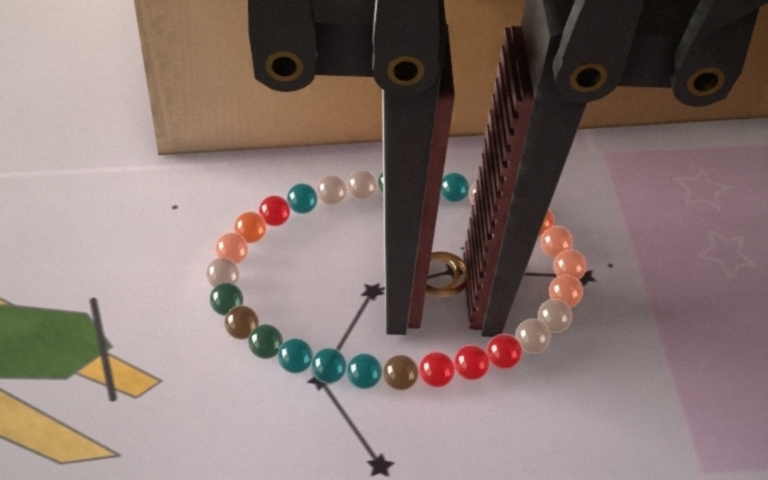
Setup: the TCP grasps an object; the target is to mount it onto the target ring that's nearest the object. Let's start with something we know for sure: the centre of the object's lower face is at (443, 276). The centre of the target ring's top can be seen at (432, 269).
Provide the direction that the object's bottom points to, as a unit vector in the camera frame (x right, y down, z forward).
[-0.06, 0.66, 0.75]
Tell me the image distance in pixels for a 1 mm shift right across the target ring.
4.2
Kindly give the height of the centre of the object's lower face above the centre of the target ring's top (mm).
1.6
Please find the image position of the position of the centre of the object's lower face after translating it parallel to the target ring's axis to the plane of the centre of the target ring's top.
(443, 280)
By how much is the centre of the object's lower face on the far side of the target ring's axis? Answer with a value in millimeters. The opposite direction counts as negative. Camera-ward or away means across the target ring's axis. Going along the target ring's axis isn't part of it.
-3.2
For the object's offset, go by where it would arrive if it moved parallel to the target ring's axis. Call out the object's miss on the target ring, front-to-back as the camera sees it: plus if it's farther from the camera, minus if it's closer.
-3.2 mm
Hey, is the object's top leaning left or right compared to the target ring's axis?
right
